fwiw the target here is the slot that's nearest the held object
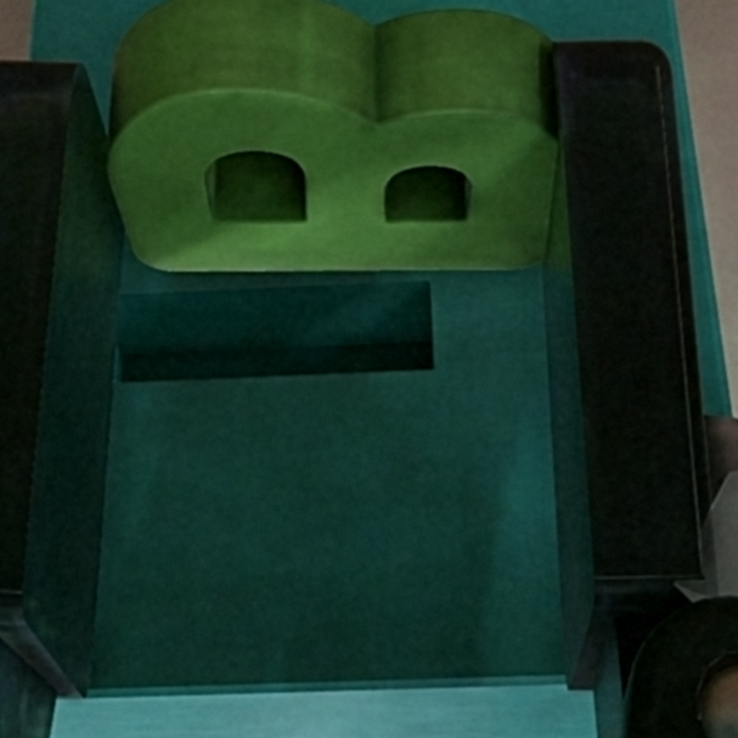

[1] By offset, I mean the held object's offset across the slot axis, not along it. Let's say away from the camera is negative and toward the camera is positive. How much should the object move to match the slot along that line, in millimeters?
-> -6 mm
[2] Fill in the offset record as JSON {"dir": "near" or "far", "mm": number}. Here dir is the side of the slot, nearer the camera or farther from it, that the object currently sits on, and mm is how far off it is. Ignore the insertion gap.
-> {"dir": "near", "mm": 6}
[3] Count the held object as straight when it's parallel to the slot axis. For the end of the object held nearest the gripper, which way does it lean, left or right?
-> right
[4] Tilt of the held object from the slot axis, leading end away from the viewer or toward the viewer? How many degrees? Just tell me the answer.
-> Toward, 1.0 deg
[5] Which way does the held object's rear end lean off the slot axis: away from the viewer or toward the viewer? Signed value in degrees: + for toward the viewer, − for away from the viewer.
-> -1.0
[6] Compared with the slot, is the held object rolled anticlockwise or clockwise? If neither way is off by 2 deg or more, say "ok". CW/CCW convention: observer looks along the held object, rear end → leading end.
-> ok
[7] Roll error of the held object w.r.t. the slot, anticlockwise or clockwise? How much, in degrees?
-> Clockwise, 1.0 deg
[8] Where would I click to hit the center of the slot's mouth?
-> (261, 331)
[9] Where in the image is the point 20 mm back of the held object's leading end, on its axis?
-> (341, 79)
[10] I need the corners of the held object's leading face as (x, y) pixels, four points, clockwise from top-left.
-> (149, 179), (535, 176), (542, 270), (144, 272)
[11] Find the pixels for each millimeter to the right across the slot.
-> 10.7
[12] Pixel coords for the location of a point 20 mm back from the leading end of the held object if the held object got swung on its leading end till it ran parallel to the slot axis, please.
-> (323, 87)
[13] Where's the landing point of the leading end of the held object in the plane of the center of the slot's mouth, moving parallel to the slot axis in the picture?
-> (362, 372)
